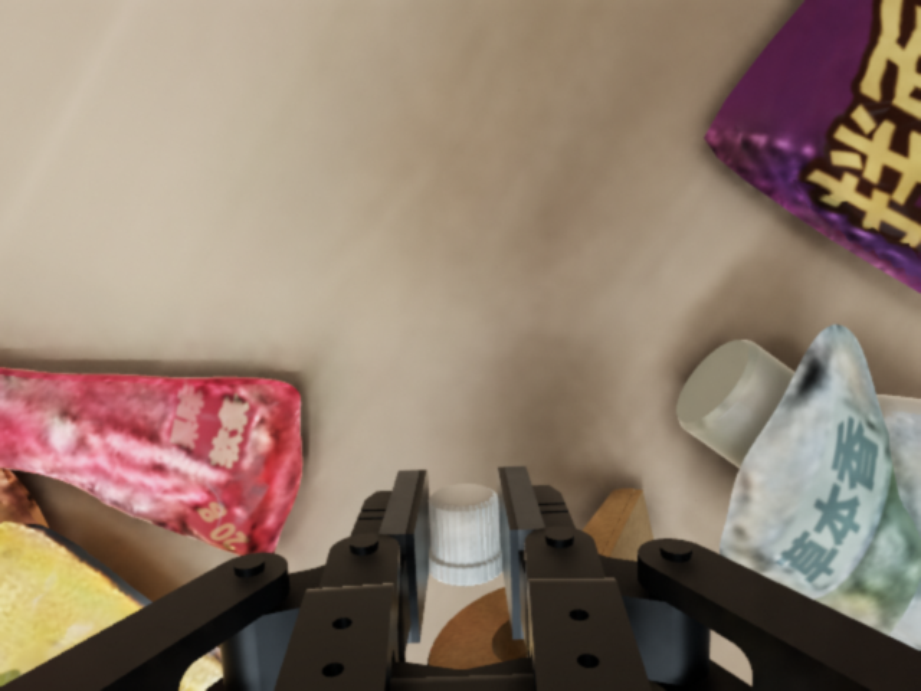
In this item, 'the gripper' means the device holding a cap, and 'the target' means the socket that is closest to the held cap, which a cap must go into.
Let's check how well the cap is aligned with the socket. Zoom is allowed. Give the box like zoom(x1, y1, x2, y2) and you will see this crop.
zoom(350, 411, 630, 691)
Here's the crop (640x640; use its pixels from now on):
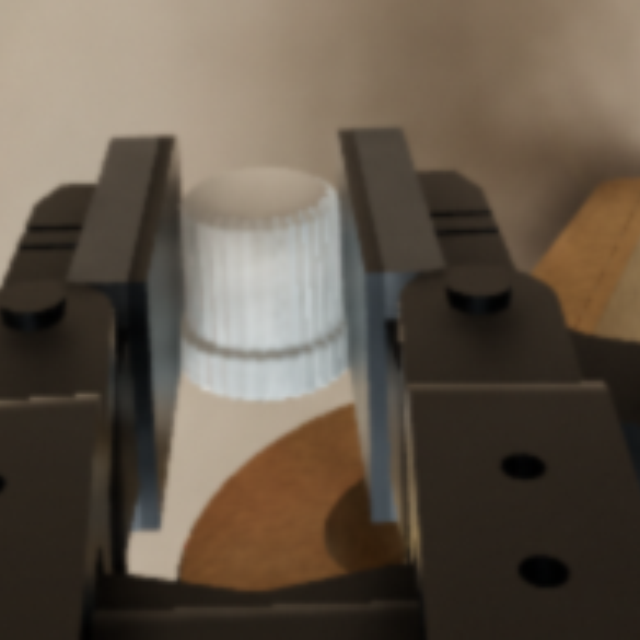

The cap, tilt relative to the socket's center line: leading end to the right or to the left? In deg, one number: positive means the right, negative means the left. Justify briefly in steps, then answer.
Leading end at (266, 360)
10 mm back along its center line: (263, 267)
If it were straight, that would be at (242, 270)
The difference has a component of 20.8 px to the right
At about 9.87 px/mm, that's 20.8 / 9.87 = 2.1 mm
Its rear end leans asin(2.1 / 10) = 12° that way, so its leading end points to the left
So: -12

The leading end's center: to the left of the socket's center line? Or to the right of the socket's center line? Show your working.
Leading end at (266, 360), socket at (423, 514)
Gap along the axis ≈ 23.1 mm
Pushed straight in, it lands at (320, 561)
Its miss has a component of 111.3 px to the left
Scale that way ≈ 9.46 px/mm
Offset = 111.3 / 9.46 = 11.8 mm
So: left

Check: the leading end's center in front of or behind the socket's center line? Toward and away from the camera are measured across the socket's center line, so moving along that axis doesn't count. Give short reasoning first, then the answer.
Leading end at (266, 360), socket at (423, 514)
Gap along the axis ≈ 23.1 mm
Pushed straight in, it lands at (320, 561)
Its miss has a component of 17.1 px toward the viewer
Scale that way ≈ 5.7 px/mm
Offset = 17.1 / 5.7 = 3.0 mm
So: in front

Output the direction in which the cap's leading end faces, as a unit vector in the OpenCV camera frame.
[0.04, 0.99, 0.14]

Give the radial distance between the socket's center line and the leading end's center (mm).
12.1
